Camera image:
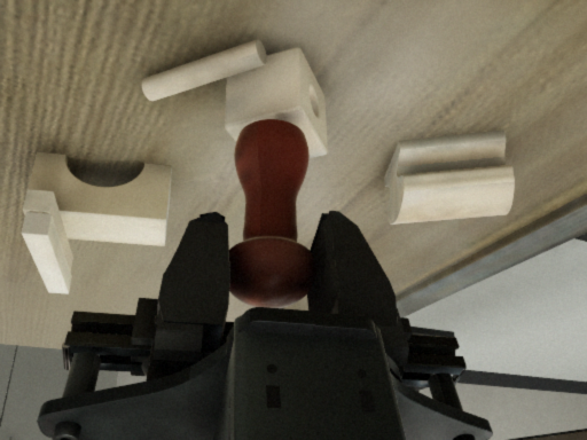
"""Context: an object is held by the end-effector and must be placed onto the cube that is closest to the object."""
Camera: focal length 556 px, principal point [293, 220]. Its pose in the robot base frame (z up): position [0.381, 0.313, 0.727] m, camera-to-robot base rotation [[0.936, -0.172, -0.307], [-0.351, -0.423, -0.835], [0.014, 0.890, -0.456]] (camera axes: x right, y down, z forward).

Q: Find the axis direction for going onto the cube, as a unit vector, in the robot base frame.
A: [0.00, 0.00, -1.00]

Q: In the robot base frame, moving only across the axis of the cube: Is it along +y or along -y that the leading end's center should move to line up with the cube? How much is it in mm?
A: 11.8 mm -y

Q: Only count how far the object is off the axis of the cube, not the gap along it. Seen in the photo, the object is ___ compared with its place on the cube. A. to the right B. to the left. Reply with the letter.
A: B

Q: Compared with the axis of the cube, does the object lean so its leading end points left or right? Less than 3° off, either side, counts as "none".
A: none

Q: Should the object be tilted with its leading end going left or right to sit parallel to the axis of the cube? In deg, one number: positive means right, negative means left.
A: -1

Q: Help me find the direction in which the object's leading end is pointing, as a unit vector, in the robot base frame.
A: [0.01, 0.00, -1.00]

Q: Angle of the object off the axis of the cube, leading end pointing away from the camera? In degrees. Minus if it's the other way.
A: 0

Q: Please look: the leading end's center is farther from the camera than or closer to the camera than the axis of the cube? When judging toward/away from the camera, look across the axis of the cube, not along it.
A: Closer

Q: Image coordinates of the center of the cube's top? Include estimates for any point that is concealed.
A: [278, 142]

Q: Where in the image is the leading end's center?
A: [272, 138]

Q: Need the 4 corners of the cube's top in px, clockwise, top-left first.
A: [223, 128], [301, 109], [328, 156], [258, 171]

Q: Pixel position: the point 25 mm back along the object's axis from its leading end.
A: [270, 204]

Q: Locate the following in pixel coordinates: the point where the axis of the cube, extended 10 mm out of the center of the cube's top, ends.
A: [278, 166]

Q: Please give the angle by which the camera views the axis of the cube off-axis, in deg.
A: 55

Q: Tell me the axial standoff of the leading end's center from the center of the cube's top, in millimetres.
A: 6.6

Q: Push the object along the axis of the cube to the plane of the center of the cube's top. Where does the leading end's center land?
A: [272, 122]

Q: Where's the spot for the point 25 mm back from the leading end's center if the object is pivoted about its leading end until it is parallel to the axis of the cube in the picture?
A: [271, 203]
